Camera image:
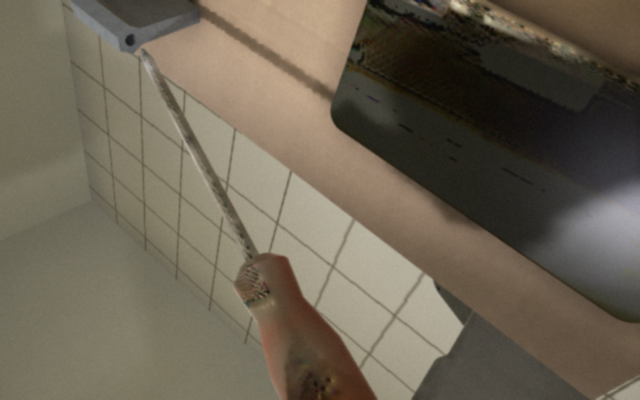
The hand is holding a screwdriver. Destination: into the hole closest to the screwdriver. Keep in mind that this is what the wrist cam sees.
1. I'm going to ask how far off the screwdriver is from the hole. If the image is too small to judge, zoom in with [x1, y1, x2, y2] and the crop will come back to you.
[100, 10, 200, 110]
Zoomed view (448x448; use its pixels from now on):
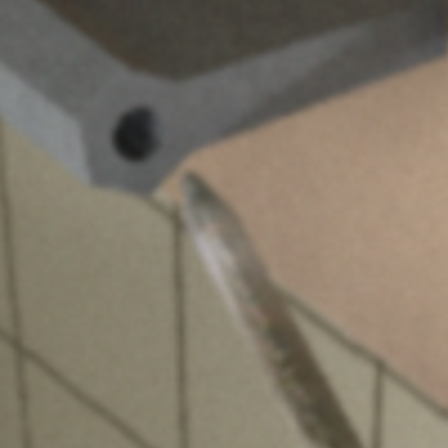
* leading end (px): (189, 179)
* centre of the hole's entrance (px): (138, 134)
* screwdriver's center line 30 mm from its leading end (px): (284, 357)
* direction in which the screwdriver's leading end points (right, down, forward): [-0.50, -0.76, 0.42]
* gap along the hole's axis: 3.0 mm
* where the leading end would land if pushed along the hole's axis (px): (172, 165)

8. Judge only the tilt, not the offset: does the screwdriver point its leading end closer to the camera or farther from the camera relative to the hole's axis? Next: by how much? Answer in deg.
farther, 10°

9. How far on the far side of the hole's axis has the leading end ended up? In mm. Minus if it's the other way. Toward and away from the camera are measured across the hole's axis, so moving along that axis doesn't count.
5.9

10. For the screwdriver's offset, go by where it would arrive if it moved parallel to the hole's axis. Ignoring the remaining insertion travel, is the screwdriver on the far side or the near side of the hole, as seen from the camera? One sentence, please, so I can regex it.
It is on the far side.

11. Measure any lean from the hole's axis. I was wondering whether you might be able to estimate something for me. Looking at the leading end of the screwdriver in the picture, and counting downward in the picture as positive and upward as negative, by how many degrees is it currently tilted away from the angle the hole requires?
-16°

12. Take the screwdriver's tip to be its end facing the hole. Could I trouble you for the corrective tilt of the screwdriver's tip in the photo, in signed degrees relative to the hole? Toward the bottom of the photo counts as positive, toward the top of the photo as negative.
+16°
